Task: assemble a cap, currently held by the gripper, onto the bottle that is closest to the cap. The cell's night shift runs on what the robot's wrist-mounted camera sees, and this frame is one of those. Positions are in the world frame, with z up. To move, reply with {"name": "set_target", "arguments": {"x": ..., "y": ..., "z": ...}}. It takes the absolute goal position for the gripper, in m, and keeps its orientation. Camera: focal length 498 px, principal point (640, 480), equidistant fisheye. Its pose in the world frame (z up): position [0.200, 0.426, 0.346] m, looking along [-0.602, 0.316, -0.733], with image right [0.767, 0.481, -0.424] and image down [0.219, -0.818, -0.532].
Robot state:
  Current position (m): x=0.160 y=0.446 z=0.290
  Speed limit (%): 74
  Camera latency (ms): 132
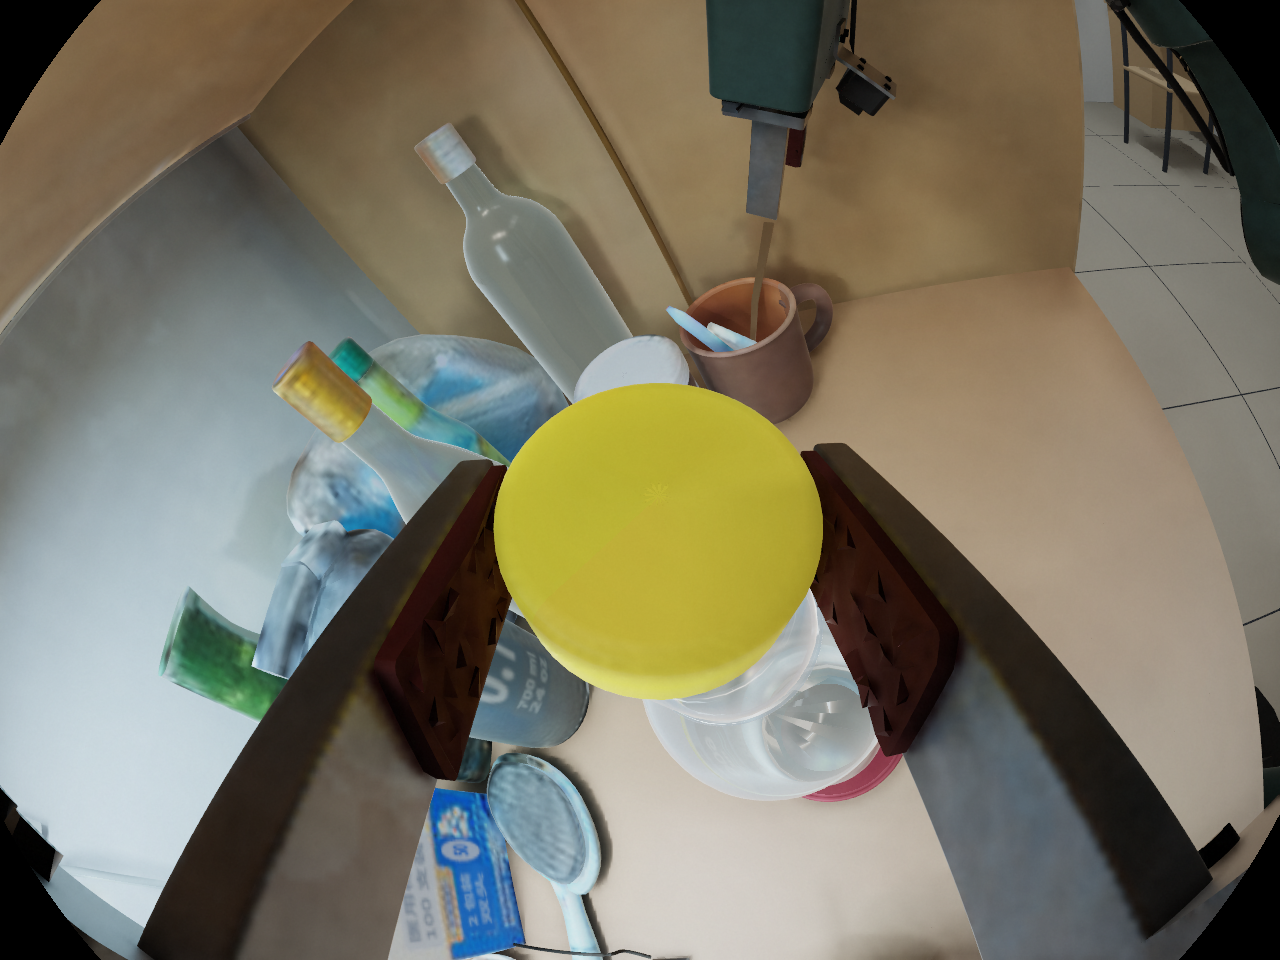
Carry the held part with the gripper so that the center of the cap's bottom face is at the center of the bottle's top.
{"name": "set_target", "arguments": {"x": 0.161, "y": 0.446, "z": 0.273}}
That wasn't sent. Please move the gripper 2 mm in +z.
{"name": "set_target", "arguments": {"x": 0.160, "y": 0.446, "z": 0.292}}
